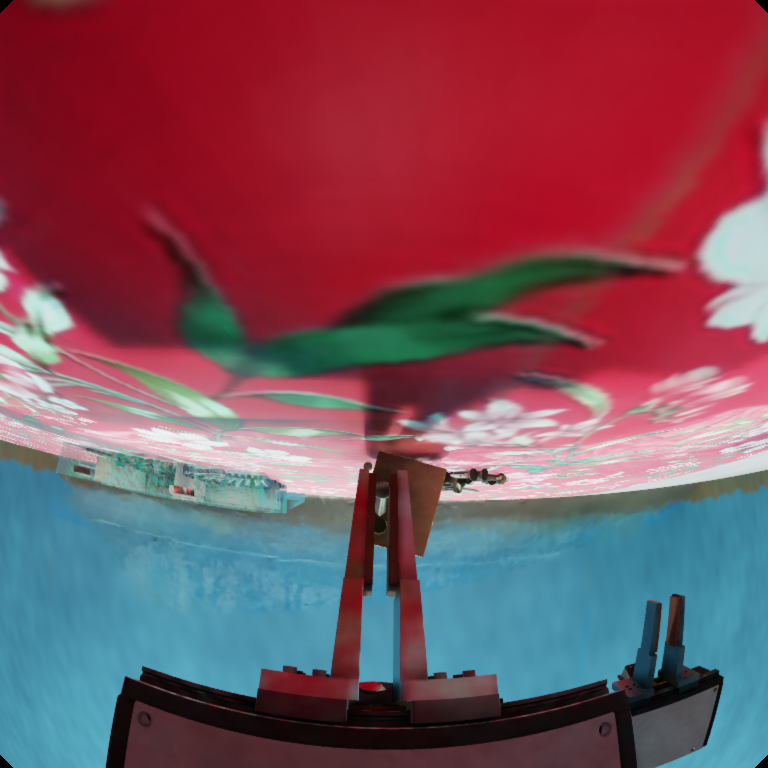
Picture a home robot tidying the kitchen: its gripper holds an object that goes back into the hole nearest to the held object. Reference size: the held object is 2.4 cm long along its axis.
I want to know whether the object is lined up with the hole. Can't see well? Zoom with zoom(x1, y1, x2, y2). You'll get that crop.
zoom(340, 450, 440, 550)
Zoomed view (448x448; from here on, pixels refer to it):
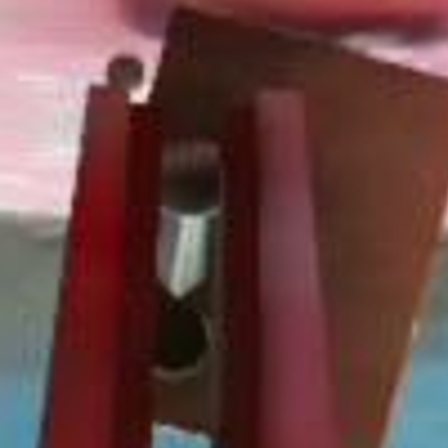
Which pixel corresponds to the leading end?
x=177, y=295
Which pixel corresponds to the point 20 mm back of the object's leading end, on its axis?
x=187, y=199
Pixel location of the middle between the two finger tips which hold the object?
x=190, y=148
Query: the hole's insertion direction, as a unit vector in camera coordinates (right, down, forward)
[-0.02, 0.35, 0.94]
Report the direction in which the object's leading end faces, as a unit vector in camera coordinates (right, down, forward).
[-0.05, 0.73, 0.68]
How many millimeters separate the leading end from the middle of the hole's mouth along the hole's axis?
Hard to tell from nearly end-on: roughly 0 to 12 mm. A side view would settle it.
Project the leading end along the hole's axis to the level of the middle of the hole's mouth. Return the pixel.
x=177, y=295
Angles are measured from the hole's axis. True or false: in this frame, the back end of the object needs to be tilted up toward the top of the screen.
False
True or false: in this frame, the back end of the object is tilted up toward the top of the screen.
True
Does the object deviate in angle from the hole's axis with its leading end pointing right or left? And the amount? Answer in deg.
left, 2°
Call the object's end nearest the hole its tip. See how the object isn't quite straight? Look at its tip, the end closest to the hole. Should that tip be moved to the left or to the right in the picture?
Right
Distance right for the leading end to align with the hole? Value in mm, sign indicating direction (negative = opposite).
-0.3
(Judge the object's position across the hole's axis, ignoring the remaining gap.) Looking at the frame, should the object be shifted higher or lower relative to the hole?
Lower
